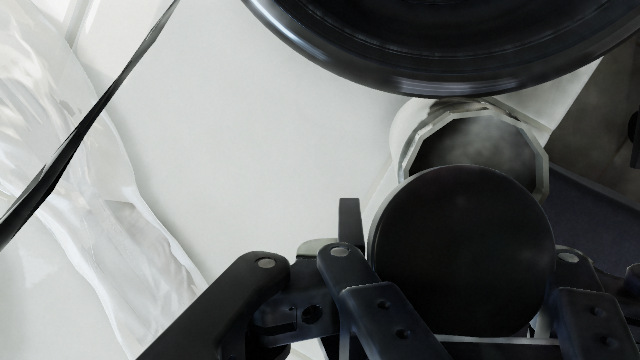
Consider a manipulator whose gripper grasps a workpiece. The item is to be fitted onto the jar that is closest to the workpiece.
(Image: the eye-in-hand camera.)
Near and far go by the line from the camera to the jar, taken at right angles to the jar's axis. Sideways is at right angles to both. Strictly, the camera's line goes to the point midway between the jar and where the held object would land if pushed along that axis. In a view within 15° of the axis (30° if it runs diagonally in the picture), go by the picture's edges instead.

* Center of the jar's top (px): (475,181)
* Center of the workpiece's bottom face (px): (451,251)
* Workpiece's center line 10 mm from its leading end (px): (463,257)
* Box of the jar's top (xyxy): [403, 110, 549, 248]
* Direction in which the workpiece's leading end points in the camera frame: [-0.01, 0.00, 1.00]
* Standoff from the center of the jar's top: 9.1 mm
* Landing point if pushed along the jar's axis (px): (446,239)
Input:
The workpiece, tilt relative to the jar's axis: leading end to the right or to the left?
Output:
Left
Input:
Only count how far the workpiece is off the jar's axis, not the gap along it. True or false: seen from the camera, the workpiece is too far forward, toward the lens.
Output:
False
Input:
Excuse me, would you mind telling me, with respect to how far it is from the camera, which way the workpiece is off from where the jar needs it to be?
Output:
Too far from the camera
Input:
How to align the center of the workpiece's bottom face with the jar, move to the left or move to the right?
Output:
Right
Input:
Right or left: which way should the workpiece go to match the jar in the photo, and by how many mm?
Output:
Right, 14.5 mm
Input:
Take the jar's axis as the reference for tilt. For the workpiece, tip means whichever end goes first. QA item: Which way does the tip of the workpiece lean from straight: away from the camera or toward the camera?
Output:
The tip leans 8° away from the camera.
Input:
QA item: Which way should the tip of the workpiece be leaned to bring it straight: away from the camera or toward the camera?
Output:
The tip should be leaned 8° toward the camera.
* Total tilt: 15°
